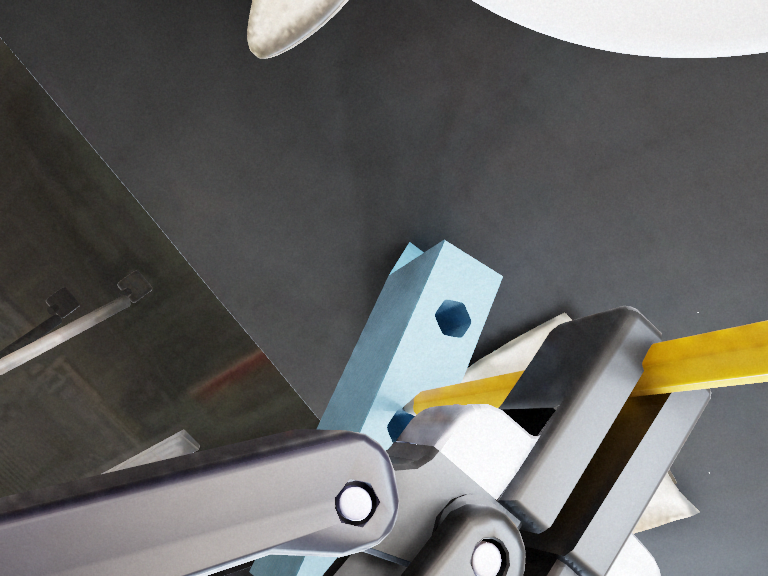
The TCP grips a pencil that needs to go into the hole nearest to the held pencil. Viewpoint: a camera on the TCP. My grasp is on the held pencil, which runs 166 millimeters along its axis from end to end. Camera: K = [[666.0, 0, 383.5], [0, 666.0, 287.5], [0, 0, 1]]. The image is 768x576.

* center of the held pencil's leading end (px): (403, 408)
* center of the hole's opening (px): (407, 429)
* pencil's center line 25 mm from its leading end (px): (445, 402)
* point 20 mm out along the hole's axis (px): (439, 426)
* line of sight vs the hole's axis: 24 deg
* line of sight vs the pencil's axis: 25 deg
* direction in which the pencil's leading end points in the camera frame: [-0.39, 0.23, 0.89]

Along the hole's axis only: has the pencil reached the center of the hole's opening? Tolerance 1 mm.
yes
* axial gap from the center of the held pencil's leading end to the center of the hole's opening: 0.06 cm
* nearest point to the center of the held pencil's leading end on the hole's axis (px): (408, 429)
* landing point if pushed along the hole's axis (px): (402, 409)

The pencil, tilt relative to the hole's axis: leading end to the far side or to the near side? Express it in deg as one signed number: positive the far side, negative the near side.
-1

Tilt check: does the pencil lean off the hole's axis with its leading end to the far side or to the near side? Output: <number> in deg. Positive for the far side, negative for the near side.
-1

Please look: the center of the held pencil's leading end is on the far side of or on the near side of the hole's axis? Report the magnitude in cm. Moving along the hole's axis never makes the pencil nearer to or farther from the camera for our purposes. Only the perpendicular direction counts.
near side, 0.05 cm
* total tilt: 1 deg
